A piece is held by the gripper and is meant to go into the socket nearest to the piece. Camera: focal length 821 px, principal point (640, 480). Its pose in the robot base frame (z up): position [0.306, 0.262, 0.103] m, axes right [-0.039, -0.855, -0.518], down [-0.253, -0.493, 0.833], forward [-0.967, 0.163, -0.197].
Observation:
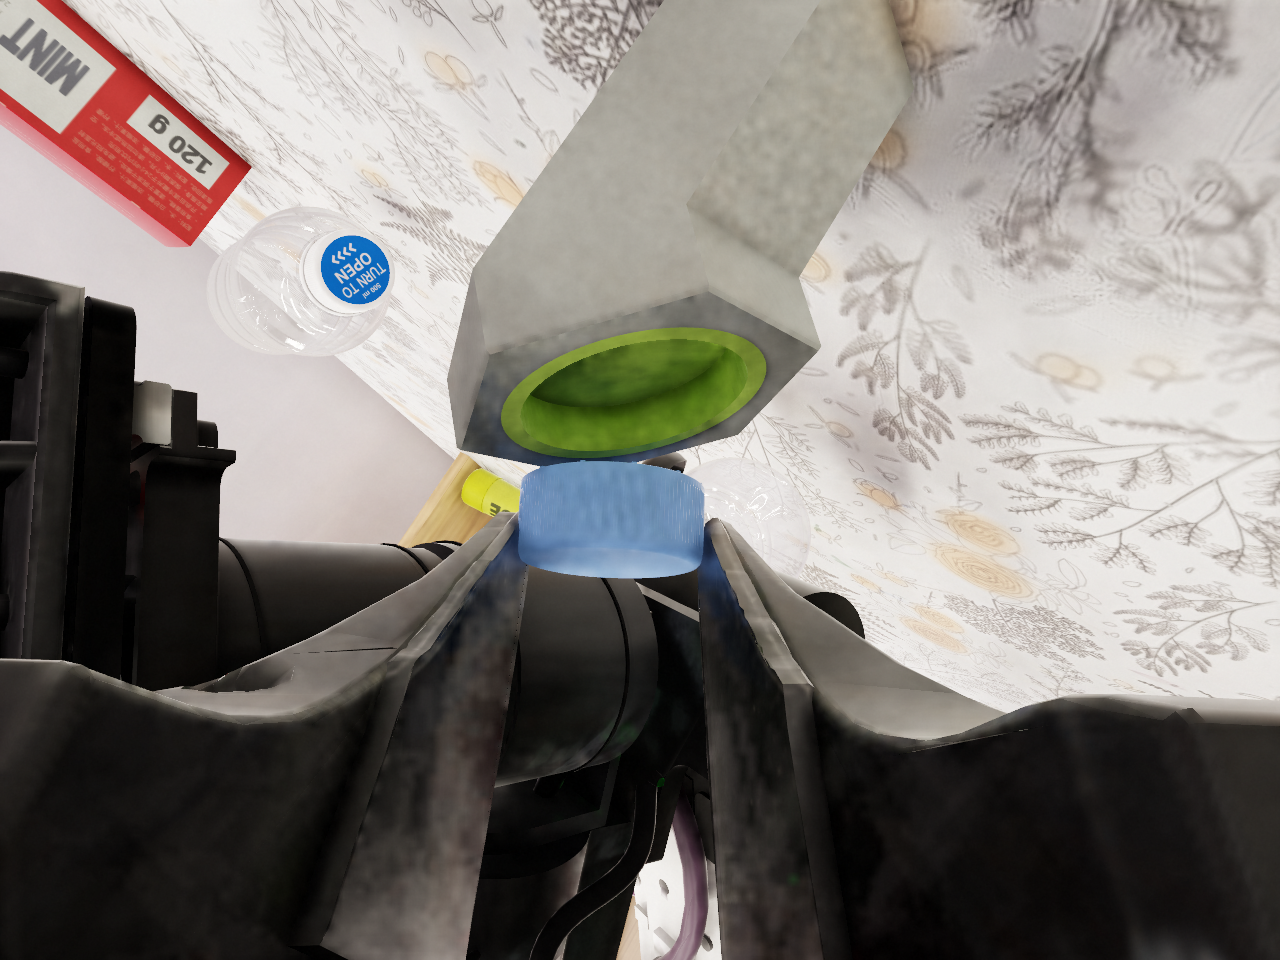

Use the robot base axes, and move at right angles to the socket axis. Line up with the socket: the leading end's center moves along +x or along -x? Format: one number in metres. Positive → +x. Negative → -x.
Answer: 0.024
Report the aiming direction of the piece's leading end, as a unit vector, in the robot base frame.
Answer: [-0.02, 0.49, -0.87]
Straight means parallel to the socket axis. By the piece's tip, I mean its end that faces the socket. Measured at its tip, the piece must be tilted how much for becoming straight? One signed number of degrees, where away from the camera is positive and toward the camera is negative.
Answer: +4°
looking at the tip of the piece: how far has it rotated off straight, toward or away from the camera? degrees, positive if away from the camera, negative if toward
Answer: -4°
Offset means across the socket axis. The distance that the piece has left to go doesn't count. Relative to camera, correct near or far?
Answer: Near
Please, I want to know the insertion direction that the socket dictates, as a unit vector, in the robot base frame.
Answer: [-0.09, 0.68, -0.72]
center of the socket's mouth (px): (635, 401)
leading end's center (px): (613, 486)
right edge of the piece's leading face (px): (704, 489)
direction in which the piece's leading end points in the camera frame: [0.04, -0.96, 0.28]
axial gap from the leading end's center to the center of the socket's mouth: 0.004 m
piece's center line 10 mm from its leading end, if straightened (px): (624, 539)
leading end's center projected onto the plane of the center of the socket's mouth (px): (608, 465)
